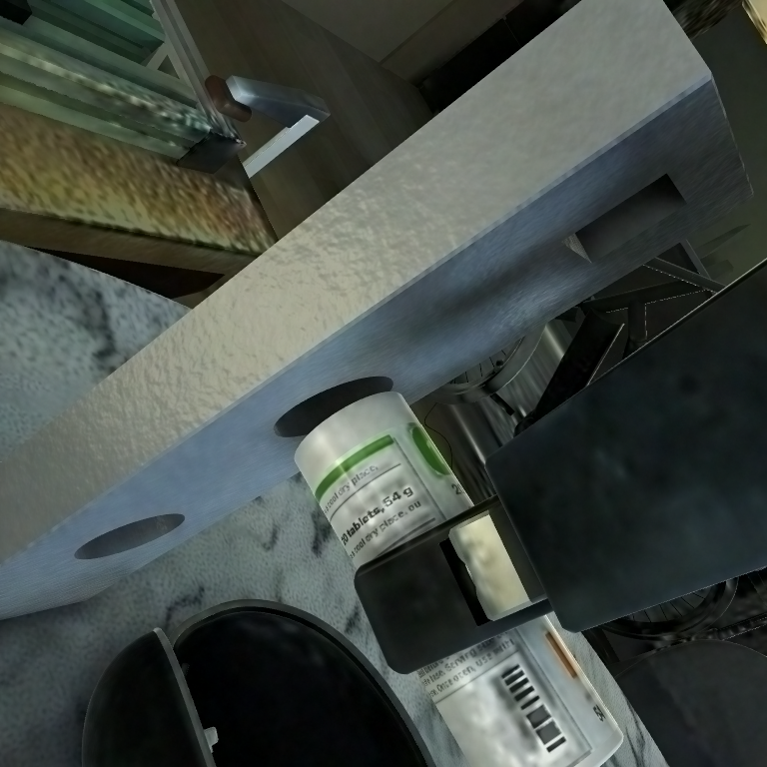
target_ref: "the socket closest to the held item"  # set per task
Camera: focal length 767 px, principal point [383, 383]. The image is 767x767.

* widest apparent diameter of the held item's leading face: 125 px
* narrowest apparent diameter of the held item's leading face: 40 px
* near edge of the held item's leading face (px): [340, 409]
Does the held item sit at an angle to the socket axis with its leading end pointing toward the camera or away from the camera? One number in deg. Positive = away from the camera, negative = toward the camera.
5
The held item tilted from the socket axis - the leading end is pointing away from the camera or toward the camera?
away
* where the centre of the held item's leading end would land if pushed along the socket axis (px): [339, 406]
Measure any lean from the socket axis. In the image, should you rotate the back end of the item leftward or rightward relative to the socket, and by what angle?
Leftward, 8°
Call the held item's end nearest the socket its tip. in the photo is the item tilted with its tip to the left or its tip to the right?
left
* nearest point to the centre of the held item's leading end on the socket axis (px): [343, 430]
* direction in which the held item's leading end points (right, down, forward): [-0.51, -0.79, 0.35]
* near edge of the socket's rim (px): [326, 389]
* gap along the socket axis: 5.9 mm
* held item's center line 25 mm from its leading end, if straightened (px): [393, 531]
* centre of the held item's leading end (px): [349, 429]
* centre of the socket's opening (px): [334, 407]
